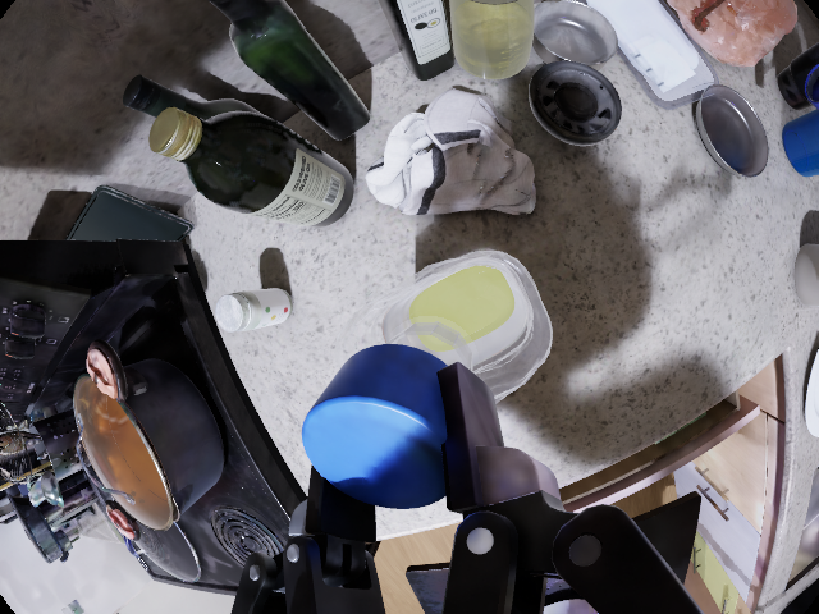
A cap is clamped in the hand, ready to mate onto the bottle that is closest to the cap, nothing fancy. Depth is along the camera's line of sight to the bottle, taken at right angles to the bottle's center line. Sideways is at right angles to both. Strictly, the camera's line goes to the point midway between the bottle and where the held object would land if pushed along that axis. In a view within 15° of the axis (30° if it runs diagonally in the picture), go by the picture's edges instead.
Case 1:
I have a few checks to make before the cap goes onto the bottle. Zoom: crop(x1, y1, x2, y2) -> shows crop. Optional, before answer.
crop(320, 280, 520, 480)
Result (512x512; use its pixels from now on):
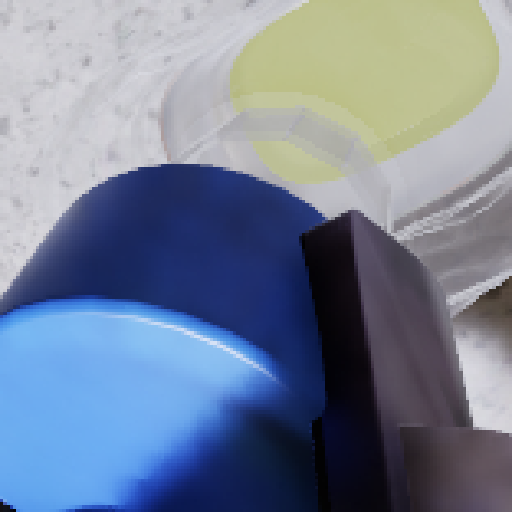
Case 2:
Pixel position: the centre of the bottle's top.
(258, 258)
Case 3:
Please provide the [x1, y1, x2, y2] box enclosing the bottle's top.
[131, 130, 389, 376]
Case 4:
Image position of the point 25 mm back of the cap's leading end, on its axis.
(148, 462)
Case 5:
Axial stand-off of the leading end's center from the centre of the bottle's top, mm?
17.2 mm
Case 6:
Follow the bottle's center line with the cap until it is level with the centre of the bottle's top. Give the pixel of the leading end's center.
(236, 267)
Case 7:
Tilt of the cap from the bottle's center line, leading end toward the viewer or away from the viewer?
Toward
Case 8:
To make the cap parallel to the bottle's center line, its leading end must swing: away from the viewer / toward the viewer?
Away
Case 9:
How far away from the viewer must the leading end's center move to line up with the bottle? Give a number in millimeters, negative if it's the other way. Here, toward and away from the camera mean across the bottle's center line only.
-2.8
